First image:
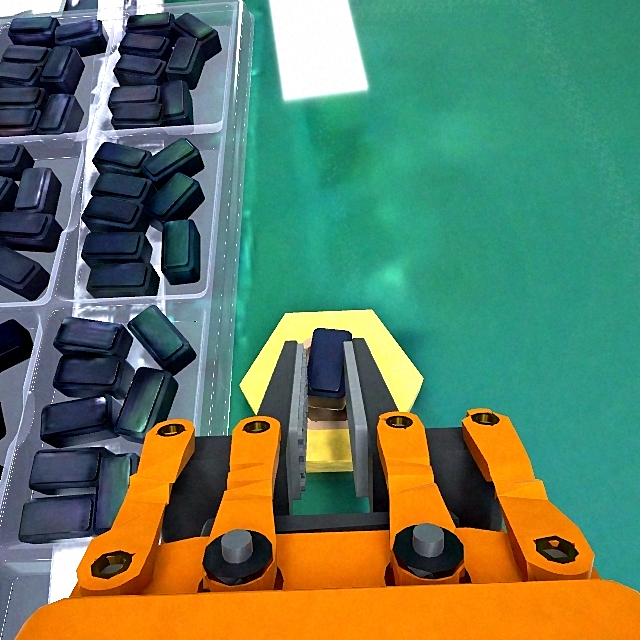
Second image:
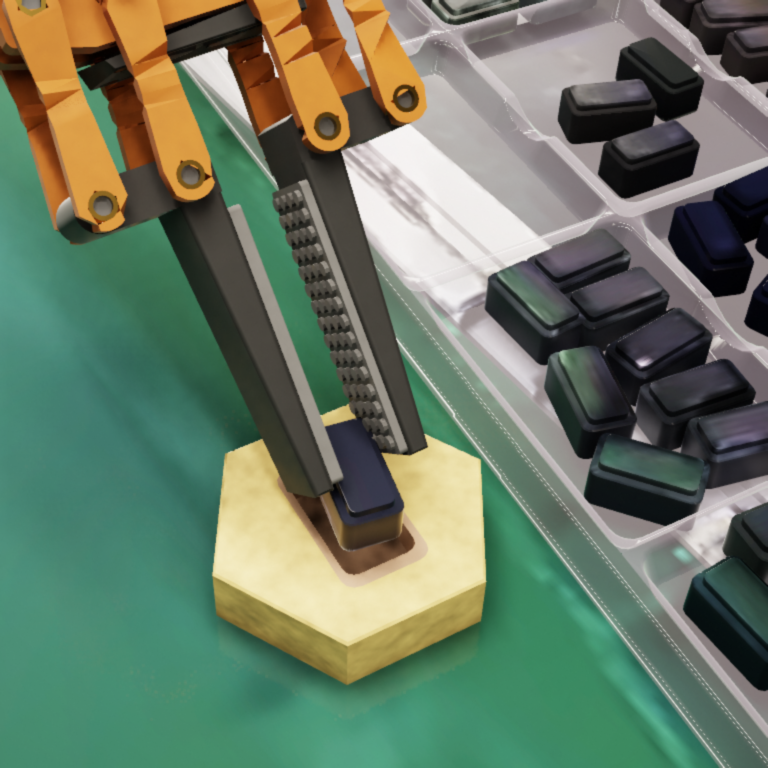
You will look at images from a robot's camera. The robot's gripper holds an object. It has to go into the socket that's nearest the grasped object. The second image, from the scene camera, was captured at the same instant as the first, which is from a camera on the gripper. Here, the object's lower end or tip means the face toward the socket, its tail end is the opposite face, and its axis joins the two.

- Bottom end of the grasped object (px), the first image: (329, 375)
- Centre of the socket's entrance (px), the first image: (330, 381)
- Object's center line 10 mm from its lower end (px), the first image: (328, 362)
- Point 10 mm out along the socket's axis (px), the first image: (330, 371)
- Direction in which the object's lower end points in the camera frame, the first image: [0.04, 0.52, 0.85]
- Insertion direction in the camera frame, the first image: [0.05, 0.46, 0.89]
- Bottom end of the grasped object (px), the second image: (353, 497)
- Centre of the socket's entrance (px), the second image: (351, 513)
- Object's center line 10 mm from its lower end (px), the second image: (354, 472)
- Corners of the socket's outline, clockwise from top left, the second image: (285, 482), (353, 453), (419, 546), (348, 578)
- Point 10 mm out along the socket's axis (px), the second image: (351, 486)
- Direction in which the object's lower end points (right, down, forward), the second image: [-0.05, 0.62, 0.79]
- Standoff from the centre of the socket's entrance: 5.9 mm
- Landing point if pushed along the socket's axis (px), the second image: (352, 513)
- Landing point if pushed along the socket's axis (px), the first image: (329, 380)

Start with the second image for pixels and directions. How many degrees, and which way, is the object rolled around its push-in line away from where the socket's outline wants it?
9° clockwise.

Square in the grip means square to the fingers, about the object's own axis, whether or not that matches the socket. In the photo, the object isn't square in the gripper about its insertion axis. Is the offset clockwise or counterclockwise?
Clockwise

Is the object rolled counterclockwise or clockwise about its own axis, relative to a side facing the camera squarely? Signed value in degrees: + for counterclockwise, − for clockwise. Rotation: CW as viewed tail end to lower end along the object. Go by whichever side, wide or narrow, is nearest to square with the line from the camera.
23

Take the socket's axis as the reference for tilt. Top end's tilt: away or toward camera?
toward

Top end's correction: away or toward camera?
away

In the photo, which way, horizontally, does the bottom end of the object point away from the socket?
Left

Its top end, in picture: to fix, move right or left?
left

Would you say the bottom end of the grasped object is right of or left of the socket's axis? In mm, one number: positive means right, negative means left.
0.4
